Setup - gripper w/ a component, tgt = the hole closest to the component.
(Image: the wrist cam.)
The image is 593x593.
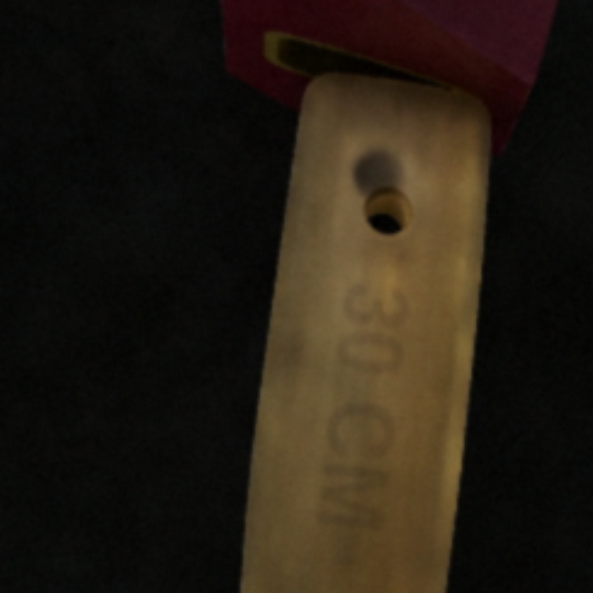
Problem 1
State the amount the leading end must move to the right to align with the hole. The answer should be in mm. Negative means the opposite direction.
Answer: -4.3
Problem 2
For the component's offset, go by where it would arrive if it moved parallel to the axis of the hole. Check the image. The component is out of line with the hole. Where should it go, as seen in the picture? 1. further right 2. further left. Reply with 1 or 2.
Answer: 2
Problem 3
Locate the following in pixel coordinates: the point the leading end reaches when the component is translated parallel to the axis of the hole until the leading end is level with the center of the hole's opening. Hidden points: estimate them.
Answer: (401, 82)
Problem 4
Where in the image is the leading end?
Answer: (398, 90)
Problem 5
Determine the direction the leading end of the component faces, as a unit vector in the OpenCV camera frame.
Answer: [0.10, -0.94, 0.32]
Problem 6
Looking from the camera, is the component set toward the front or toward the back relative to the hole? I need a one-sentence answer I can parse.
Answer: It is set toward the front.
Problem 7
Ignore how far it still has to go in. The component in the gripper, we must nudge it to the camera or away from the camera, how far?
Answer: Away from the camera, 2.0 mm.
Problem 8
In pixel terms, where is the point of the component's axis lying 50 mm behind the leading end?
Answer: (354, 454)
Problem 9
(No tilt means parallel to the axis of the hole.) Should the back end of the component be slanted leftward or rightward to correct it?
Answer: It should be slanted leftward.
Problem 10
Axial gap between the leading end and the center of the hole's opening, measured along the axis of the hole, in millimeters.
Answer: 1.3 mm
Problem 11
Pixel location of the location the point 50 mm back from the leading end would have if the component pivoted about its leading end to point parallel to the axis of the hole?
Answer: (286, 441)
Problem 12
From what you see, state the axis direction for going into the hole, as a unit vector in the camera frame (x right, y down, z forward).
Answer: [0.26, -0.91, 0.32]
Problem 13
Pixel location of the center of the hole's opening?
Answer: (369, 78)
